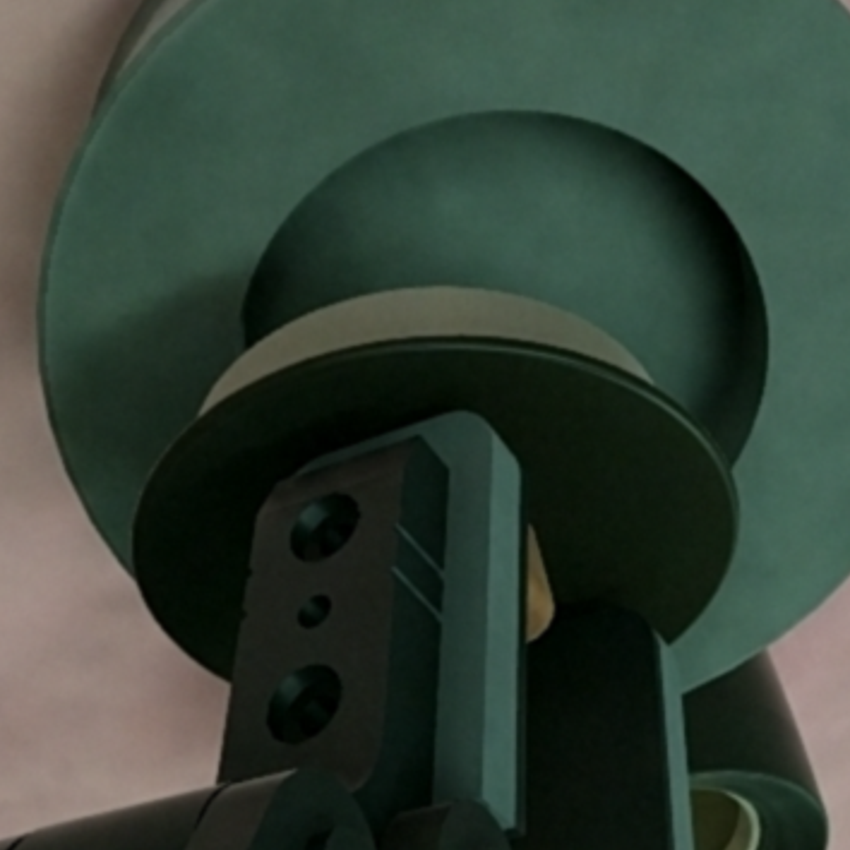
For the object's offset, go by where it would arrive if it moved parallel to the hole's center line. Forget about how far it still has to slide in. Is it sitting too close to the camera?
No

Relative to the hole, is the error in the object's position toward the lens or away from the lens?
Away from the lens

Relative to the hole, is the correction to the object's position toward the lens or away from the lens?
Toward the lens

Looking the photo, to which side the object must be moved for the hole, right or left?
Right

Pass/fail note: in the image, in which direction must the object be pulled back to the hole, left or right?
Right

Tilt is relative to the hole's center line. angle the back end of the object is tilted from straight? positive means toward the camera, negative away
-19°

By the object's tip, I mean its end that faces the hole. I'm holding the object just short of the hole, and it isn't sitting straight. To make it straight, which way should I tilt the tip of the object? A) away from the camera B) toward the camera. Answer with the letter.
A
